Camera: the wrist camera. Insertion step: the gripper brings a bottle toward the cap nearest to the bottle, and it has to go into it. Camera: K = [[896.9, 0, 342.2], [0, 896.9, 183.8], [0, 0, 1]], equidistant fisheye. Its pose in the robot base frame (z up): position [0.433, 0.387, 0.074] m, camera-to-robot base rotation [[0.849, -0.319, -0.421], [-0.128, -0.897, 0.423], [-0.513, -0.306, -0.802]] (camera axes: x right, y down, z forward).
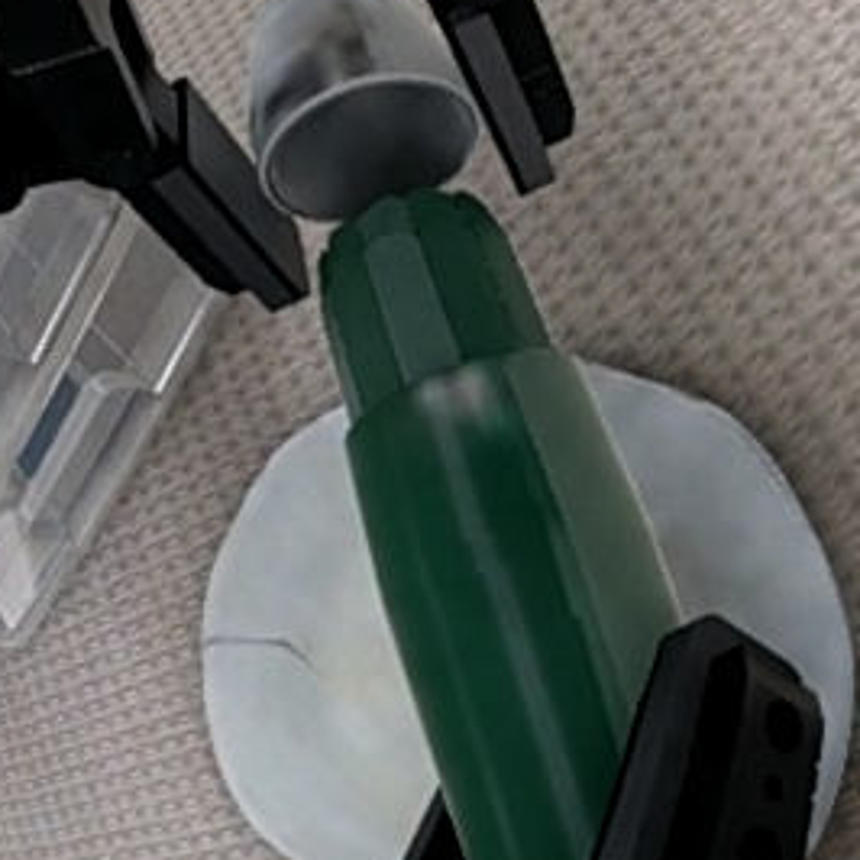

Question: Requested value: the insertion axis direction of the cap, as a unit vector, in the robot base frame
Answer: [-0.20, 0.97, -0.12]

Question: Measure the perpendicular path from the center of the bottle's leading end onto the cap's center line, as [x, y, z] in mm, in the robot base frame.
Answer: [2.1, 1.3, 7.2]

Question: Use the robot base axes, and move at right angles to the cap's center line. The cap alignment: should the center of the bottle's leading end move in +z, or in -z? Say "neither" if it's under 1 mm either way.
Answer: +z

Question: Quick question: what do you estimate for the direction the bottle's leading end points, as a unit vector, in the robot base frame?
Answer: [-0.21, 0.97, -0.11]

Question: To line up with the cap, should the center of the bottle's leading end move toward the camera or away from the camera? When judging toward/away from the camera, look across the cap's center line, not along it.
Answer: Toward

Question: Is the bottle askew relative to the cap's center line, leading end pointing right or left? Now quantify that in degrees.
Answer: Left, 0.4°

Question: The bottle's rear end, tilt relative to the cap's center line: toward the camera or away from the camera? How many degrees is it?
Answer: Away, 0.5°

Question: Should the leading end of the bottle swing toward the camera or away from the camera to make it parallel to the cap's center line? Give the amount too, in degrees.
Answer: Away, 0.5°
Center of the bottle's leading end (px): (404, 241)
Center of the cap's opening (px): (373, 157)
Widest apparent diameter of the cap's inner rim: 206 px
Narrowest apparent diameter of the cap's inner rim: 125 px
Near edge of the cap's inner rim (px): (350, 91)
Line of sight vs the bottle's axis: 59.0°
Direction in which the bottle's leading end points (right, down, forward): [-0.25, -0.77, 0.58]
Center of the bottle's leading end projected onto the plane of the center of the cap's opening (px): (384, 181)
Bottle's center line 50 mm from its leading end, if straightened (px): (500, 526)
